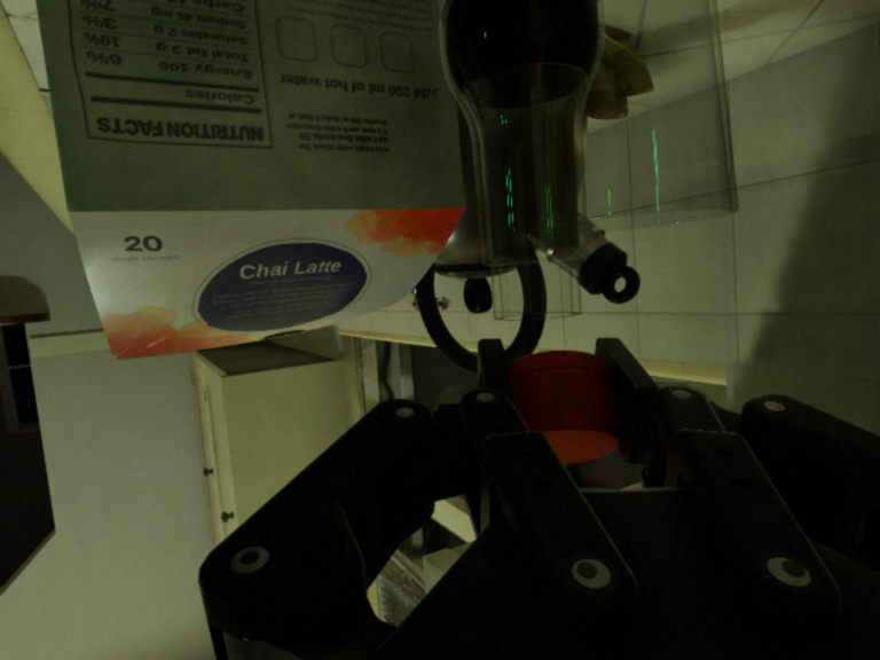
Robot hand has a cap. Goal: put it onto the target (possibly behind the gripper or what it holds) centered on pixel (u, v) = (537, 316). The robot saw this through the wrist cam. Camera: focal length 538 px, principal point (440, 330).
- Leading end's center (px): (553, 374)
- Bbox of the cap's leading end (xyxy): [499, 349, 608, 395]
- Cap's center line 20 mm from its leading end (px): (561, 439)
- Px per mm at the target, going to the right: 3.4
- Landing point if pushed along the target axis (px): (549, 316)
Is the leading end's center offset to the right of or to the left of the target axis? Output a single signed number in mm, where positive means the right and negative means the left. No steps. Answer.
3.6
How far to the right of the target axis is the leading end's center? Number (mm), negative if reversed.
3.6
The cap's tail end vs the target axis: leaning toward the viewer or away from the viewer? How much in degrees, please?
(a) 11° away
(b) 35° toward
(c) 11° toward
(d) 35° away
b
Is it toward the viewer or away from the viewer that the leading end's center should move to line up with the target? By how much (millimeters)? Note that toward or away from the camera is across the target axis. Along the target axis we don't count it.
Can't tell exactly from this view: probably between 4.0 mm toward and 16.0 mm away. A closer look or another angle would help.
